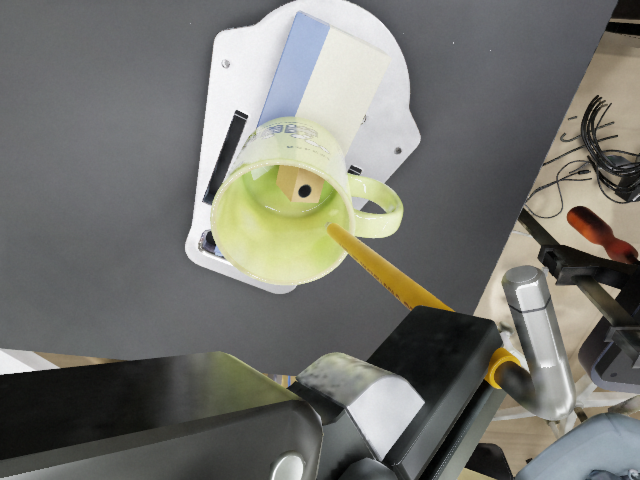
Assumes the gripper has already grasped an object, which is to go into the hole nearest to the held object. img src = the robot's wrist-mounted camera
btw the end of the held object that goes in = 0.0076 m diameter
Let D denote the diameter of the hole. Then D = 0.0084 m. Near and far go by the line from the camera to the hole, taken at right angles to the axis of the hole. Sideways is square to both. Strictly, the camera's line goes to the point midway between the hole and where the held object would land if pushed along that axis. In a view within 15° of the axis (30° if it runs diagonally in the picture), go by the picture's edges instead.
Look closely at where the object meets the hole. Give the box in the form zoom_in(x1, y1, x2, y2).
zoom_in(220, 160, 340, 280)
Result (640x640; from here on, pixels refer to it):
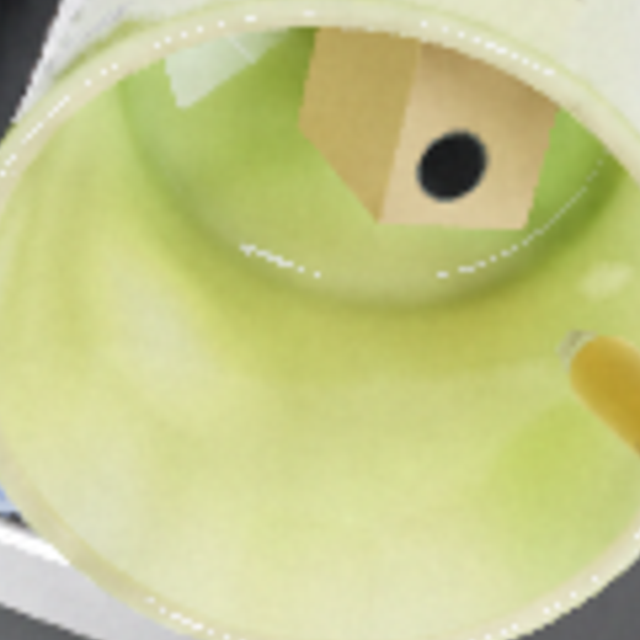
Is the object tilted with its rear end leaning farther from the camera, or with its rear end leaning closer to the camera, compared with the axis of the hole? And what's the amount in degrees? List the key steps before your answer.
If it were straight, the object would be seen about 42° from end-on
It's seen about 19° from end-on
Its rear end leans 42 - 19 = 23° closer to the camera, so its leading end points farther from the camera
So: 23° closer
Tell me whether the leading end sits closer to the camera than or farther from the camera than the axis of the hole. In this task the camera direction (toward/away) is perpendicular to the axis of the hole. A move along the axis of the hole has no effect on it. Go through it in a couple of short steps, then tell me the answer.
Leading end at [576, 348], hole at [452, 166]
Gap along the axis ≈ 43.7 mm
Pushed straight in, it lands at [412, 164]
Its miss has a component of 28.8 px closer to the camera
Scale that way ≈ 6.96 px/mm
Offset = 28.8 / 6.96 = 4.1 mm
So: Closer
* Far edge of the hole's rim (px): [471, 188]
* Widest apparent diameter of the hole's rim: 71 px
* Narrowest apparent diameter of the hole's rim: 58 px
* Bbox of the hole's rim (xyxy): [419, 134, 484, 198]
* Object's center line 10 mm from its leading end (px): [602, 370]
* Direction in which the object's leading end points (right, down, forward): [-0.23, -0.24, 0.94]
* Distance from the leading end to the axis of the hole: 5.3 mm
